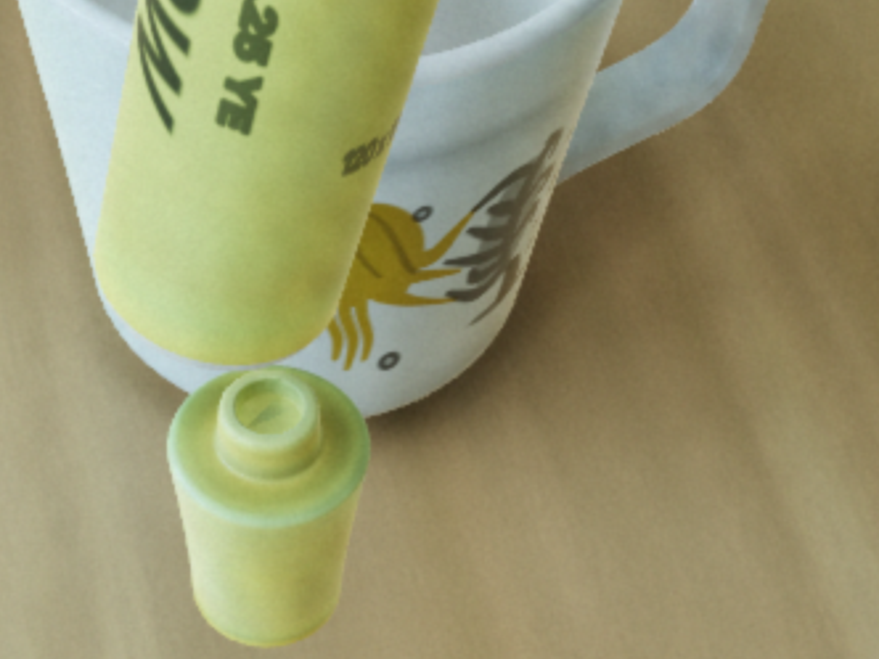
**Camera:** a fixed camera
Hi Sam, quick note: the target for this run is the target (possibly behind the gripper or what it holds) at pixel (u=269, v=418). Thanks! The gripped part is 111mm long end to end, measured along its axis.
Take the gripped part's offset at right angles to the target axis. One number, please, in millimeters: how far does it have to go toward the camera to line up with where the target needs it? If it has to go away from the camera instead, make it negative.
-9.1 mm

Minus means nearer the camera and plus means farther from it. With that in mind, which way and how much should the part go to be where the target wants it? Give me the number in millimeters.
+9.1 mm

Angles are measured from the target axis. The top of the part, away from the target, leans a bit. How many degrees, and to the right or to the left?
11° to the right

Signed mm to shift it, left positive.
-4.3 mm
